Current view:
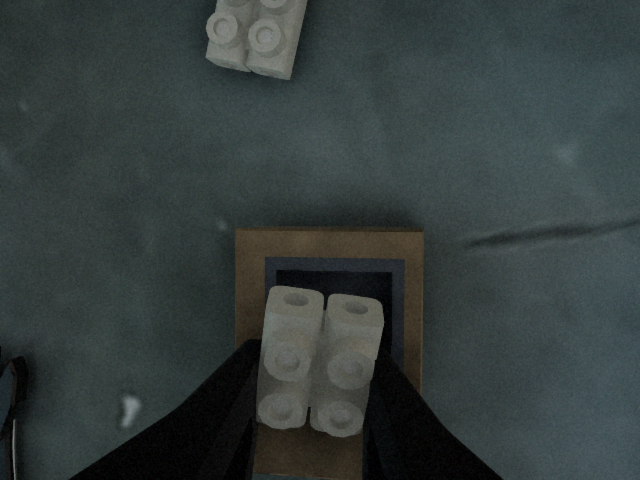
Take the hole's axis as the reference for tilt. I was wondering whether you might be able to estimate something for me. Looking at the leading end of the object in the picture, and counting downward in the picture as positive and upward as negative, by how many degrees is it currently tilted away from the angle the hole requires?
-20°

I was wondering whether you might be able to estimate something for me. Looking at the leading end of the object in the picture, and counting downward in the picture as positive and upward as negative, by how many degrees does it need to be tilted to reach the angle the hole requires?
+20°

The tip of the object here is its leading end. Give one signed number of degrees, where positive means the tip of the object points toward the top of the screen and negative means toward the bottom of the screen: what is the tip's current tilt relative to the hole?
20

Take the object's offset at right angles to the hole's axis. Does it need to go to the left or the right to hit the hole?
right

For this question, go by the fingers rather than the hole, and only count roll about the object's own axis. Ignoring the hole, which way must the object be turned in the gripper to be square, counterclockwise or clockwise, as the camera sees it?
It must be turned counterclockwise in the gripper.

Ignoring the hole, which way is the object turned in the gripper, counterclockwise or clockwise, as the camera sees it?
It's turned clockwise in the gripper.

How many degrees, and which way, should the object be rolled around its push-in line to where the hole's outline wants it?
10° counterclockwise.

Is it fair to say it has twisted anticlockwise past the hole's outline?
No

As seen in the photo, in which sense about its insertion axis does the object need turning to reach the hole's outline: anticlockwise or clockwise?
anticlockwise

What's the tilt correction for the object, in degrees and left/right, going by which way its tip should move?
7° right

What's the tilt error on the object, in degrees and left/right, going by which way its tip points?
7° left

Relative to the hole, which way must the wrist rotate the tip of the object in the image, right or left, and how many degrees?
Right, 7 degrees
